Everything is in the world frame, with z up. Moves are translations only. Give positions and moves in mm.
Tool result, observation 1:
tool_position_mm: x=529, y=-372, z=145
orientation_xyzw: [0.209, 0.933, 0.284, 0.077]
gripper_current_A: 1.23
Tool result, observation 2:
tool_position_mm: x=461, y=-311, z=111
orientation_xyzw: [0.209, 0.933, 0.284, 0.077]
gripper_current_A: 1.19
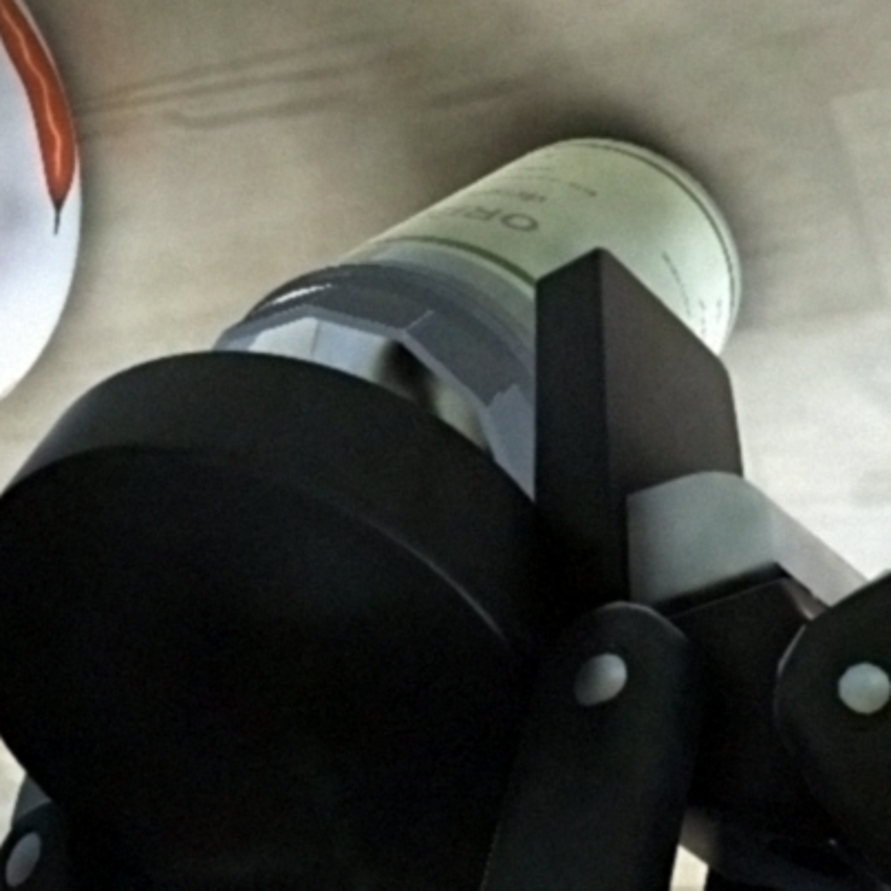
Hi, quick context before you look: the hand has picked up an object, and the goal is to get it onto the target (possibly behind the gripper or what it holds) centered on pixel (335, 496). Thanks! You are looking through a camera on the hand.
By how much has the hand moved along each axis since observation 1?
x=-68, y=61, z=-34

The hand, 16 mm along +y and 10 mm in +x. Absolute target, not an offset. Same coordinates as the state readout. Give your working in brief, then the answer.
Now at x=461, y=-311, z=111
Move by x=10, y=16, z=0
x: 461 + 10 = 471
y: -311 + 16 = -295
z: 111 + 0 = 111
Final answer: x=471, y=-295, z=111
